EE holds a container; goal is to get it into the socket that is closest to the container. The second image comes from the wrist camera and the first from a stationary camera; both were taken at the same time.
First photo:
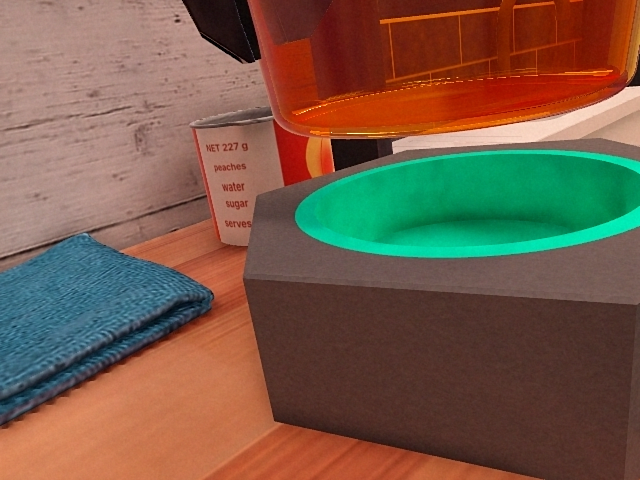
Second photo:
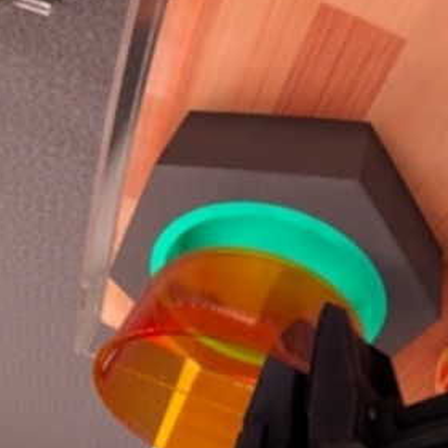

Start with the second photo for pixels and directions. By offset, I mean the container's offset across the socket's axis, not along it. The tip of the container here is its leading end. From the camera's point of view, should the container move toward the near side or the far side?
Toward the far side.
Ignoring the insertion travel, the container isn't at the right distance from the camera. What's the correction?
Move it farther from the camera.
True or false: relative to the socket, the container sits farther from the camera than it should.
False
